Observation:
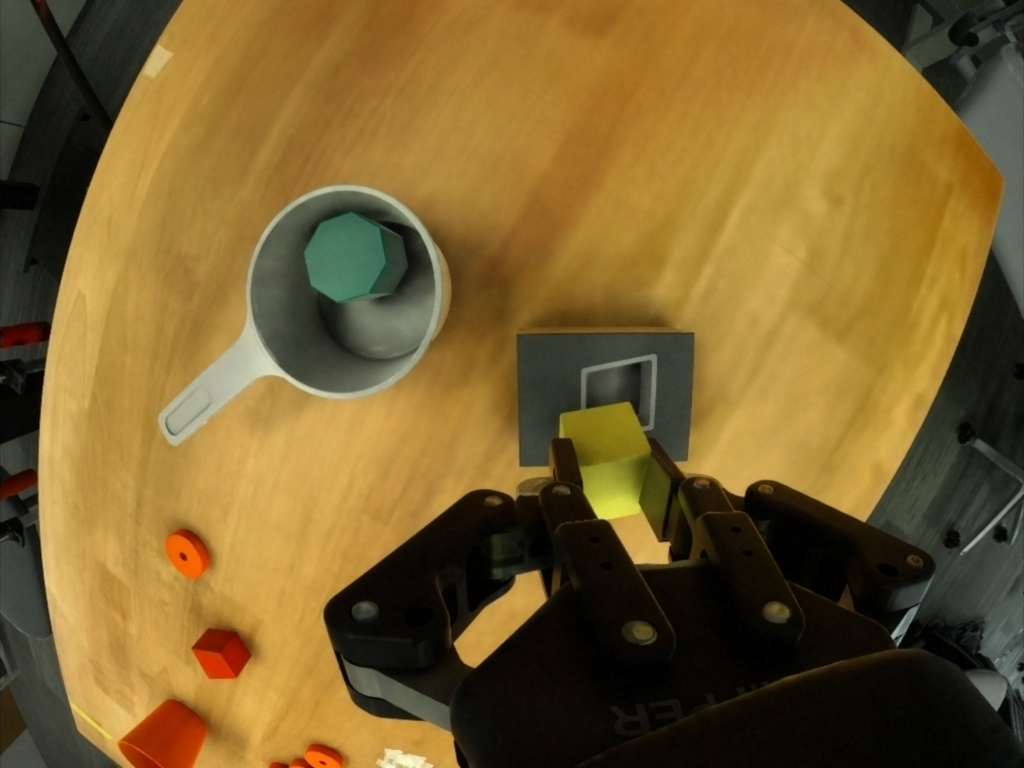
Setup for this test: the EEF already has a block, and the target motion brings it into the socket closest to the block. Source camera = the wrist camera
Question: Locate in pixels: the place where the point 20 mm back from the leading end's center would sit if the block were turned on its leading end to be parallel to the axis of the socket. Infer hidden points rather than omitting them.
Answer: [600, 451]
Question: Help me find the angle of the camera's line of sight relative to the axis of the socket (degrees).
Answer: 17.0
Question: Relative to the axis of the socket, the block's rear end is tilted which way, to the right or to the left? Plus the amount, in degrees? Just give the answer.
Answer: 1.6° right
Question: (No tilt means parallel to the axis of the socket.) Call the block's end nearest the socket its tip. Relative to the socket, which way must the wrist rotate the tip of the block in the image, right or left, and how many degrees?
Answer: Right, 1.6 degrees
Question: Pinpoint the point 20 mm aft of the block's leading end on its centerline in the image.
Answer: [600, 467]
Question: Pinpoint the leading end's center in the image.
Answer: [592, 435]
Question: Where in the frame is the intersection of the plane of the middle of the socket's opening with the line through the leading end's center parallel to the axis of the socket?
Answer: [586, 422]
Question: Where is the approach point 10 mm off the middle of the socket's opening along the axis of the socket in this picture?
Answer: [623, 404]
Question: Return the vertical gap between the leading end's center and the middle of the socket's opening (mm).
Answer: 20
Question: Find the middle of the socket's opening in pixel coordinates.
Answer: [618, 399]
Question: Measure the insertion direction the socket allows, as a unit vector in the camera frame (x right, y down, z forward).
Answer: [0.03, -0.19, 0.98]
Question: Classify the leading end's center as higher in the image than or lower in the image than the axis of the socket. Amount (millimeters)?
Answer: 10 mm lower
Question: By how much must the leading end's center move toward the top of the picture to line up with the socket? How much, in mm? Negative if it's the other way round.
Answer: 10
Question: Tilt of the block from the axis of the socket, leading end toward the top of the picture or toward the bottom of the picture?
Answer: Up
